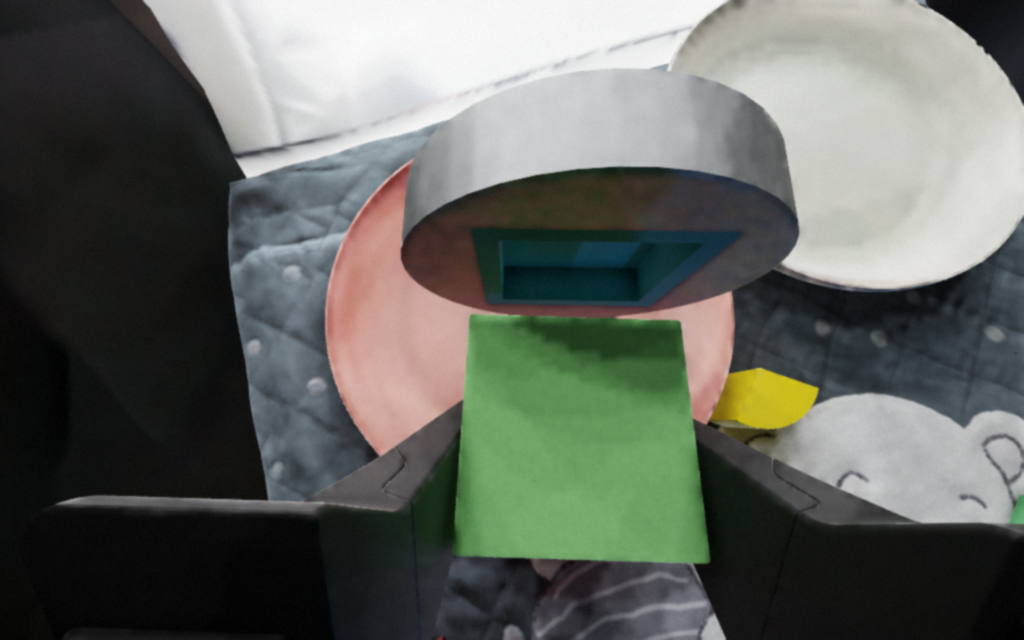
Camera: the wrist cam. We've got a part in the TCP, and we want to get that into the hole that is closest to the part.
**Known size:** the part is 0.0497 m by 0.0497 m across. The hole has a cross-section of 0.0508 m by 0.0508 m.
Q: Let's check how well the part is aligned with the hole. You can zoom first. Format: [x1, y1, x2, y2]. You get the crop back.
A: [360, 170, 830, 640]
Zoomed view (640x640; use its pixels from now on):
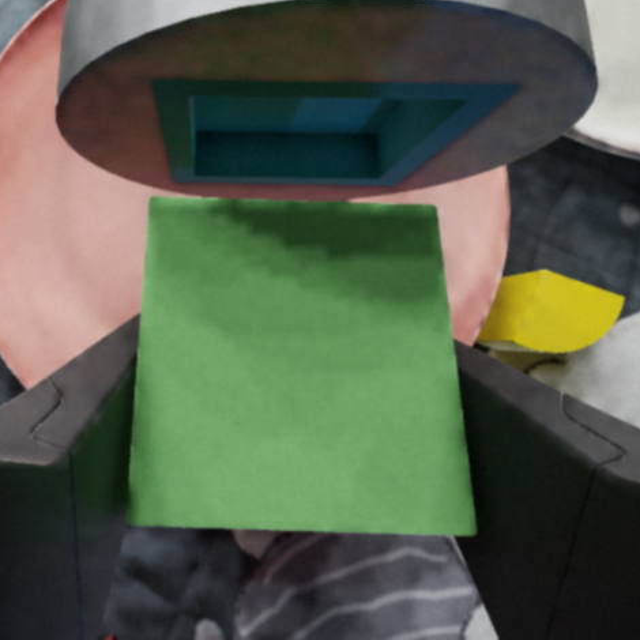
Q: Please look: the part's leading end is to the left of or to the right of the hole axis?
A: Left
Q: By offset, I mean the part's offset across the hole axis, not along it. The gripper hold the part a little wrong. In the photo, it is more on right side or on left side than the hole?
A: Left side
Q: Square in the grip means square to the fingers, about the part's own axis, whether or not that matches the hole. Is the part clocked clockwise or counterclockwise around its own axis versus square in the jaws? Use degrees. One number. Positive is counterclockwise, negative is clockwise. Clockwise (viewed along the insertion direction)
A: -1
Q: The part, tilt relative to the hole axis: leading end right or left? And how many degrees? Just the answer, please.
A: 0°
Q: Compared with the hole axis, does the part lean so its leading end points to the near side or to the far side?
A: Far side
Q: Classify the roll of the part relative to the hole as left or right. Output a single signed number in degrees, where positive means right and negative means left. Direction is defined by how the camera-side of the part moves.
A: 0
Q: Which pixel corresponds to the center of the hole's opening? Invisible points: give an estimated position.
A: x=303, y=145
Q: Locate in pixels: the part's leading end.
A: x=274, y=238
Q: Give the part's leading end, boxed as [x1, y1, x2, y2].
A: [148, 194, 438, 268]
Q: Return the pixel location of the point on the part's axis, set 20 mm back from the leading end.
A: x=275, y=333
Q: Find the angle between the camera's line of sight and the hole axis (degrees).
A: 70
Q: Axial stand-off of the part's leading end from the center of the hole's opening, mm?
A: 21.8 mm
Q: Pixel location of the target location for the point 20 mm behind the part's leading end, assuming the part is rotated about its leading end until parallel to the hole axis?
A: x=275, y=334
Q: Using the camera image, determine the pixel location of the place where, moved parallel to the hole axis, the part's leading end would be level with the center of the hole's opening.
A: x=273, y=143
